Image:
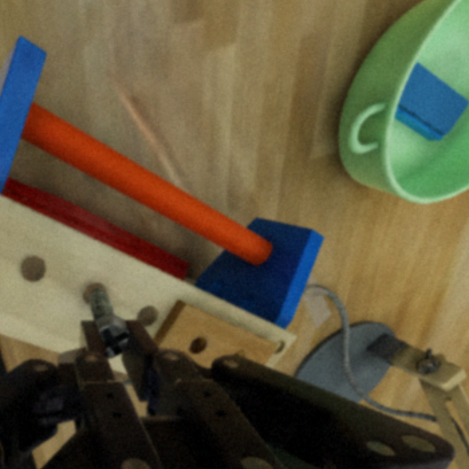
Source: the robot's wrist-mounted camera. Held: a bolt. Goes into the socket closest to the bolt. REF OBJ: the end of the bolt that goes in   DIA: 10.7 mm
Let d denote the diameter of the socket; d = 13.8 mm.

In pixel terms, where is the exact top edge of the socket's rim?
(96, 282)
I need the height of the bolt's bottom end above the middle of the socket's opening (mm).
4.7
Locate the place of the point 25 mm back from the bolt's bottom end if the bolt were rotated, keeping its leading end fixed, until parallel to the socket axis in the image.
(113, 310)
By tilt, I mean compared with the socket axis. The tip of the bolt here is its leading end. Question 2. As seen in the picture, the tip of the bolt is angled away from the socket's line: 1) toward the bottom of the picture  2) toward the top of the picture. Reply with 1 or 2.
2
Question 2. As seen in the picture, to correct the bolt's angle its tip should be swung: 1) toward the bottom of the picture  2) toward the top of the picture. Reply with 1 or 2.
1
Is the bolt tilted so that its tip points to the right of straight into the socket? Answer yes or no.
yes
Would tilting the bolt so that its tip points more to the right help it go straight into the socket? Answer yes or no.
no
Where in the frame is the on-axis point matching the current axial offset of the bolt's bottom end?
(97, 297)
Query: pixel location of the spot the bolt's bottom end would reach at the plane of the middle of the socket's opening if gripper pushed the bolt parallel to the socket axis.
(94, 290)
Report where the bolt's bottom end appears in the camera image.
(97, 293)
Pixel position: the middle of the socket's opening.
(95, 294)
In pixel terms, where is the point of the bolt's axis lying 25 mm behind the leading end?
(103, 314)
